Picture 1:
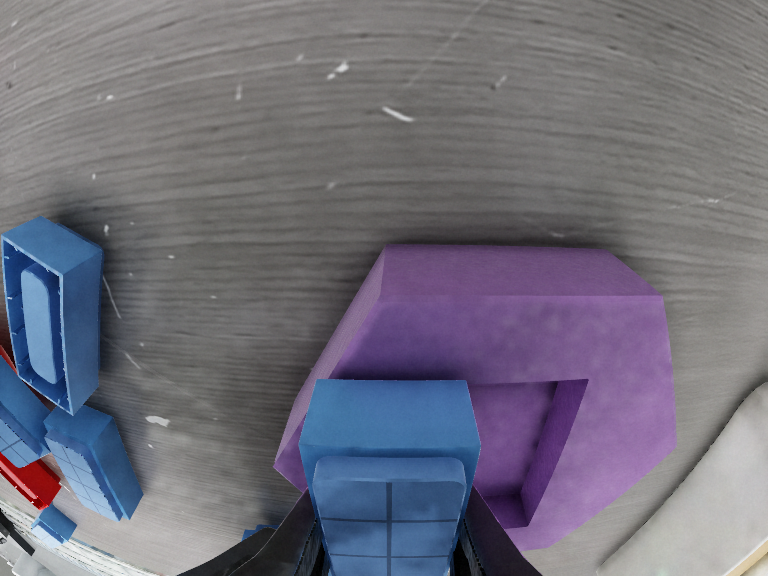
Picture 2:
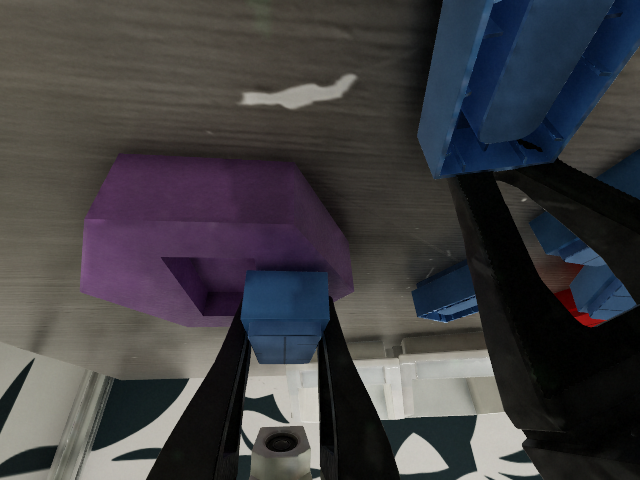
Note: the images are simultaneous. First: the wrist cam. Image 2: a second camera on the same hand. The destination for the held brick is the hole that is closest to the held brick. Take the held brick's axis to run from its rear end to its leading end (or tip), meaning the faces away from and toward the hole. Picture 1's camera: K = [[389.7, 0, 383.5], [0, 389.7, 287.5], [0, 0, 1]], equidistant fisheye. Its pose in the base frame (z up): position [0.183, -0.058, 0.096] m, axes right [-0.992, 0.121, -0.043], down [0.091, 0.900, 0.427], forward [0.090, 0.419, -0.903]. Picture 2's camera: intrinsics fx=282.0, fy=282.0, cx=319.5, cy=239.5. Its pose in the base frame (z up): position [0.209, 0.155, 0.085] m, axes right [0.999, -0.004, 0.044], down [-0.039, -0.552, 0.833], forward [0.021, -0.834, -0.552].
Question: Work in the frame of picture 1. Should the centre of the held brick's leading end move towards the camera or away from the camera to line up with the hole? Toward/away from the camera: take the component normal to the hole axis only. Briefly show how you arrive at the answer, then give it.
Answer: Picture 1: leading end at (390, 474), hole at (498, 473)
Picture 2: leading end at (286, 300), hole at (223, 292)
Let g be the gap along the axis, d the offset away from picture 1's camera, and s the offset to the right in picture 1
s ≈ -28.5 mm
In picture 1 it looks -5.4 mm out along the axis: 0.81 g + 0.58 d + 0.09 s = -5.4
In picture 2 it looks 0.9 mm out along the axis: 0.92 g - 0.36 d + 0.14 s = 0.9
Solving: g = 2.2 mm, d = -8.0 mm
So: away

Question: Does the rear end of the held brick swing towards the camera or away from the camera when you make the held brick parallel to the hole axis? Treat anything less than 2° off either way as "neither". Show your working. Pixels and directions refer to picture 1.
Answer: Leading end at (390, 474)
20 mm back along its center line: (389, 540)
If it were straight, that would be at (387, 541)
The difference has a component of 0.6 px towards the camera
At about 2.04 px/mm, that's 0.6 / 2.04 = 0.3 mm
Its rear end leans asin(0.3 / 20) = 1° that way, so its leading end points away from the camera
So: neither

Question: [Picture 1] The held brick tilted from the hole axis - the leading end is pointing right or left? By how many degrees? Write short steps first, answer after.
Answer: Leading end at (390, 474)
20 mm back along its center line: (389, 540)
If it were straight, that would be at (387, 541)
The difference has a component of 1.5 px right
At about 4.42 px/mm, that's 1.5 / 4.42 = 0.3 mm
Its rear end leans asin(0.3 / 20) = 1° that way, so its leading end points left
So: 1° left

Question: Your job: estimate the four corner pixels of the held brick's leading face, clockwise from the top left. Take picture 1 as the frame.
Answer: (315, 378), (466, 379), (440, 532), (340, 531)

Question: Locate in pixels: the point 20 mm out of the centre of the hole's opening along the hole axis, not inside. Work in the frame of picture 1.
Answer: (510, 535)

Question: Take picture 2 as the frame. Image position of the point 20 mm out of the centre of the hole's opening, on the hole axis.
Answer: (217, 336)

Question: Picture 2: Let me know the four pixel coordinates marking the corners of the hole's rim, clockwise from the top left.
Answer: (160, 257), (254, 258), (264, 315), (203, 316)

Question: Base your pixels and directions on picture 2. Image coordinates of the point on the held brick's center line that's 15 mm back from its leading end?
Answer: (285, 331)

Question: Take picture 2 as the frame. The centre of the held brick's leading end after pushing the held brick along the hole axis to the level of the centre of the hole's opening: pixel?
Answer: (286, 295)

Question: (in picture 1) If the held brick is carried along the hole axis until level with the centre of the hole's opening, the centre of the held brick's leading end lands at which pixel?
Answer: (390, 468)
